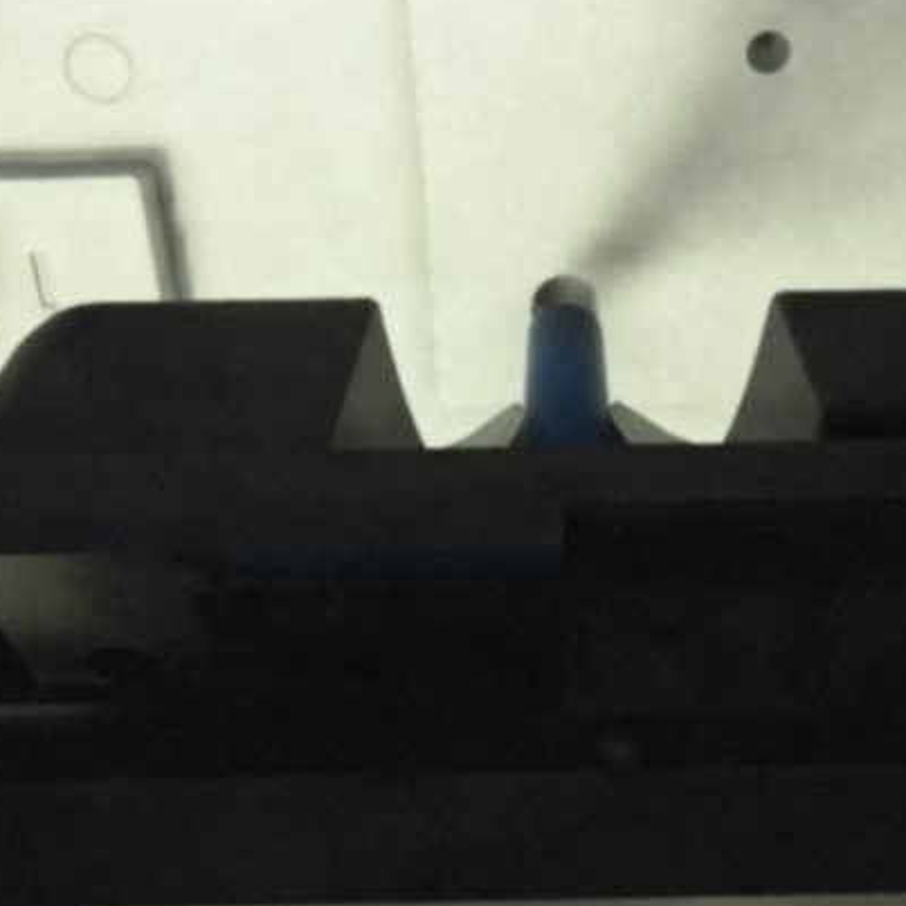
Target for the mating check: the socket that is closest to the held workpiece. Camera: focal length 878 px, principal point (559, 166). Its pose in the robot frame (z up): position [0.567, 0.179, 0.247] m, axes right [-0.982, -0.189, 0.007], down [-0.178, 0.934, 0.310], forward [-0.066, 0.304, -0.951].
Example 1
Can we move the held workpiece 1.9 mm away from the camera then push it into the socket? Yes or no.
Yes. It's already straight, so go ahead.
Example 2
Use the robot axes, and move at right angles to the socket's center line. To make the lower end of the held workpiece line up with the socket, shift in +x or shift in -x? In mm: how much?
0.3 mm -x
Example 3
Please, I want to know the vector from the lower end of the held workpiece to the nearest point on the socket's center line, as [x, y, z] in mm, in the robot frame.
[-0.3, 1.8, 0.0]
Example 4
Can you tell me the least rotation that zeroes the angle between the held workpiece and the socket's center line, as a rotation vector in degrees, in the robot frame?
[2, 0, 0]
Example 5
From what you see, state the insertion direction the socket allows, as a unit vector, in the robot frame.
[0.00, 0.00, -1.00]
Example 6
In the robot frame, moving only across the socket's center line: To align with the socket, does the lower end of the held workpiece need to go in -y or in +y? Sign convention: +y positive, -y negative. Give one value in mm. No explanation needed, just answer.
1.8
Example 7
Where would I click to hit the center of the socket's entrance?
(564, 309)
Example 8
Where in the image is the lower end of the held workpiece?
(565, 334)
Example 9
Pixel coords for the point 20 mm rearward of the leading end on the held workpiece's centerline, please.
(566, 389)
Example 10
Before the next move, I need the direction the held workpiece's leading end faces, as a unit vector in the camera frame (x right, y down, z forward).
[0.00, -0.34, 0.94]
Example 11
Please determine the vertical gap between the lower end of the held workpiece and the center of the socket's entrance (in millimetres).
15.2
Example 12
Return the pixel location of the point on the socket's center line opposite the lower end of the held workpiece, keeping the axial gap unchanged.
(565, 342)
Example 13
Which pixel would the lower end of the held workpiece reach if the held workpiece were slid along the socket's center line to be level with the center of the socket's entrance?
(564, 301)
